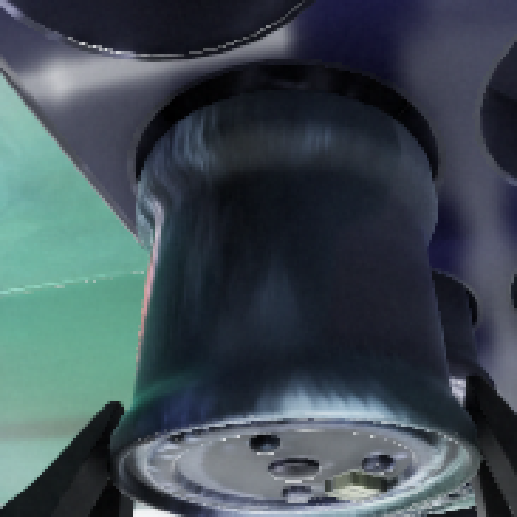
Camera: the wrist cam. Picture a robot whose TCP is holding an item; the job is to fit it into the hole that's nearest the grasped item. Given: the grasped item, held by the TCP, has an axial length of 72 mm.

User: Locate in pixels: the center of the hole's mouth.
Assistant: [286, 176]
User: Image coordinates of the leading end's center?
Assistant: [286, 193]
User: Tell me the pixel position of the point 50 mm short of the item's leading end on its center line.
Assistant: [291, 382]
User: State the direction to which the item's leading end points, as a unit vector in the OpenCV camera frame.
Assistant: [-0.03, -0.77, 0.63]
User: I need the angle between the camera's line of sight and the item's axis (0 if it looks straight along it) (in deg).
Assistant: 51 degrees
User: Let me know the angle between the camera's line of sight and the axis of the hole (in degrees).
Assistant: 50 degrees
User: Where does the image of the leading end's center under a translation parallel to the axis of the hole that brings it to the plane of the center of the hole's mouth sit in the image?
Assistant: [286, 185]
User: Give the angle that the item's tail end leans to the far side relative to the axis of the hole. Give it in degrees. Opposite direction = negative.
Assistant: 0
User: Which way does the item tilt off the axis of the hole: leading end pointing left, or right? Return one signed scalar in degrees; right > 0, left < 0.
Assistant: -1
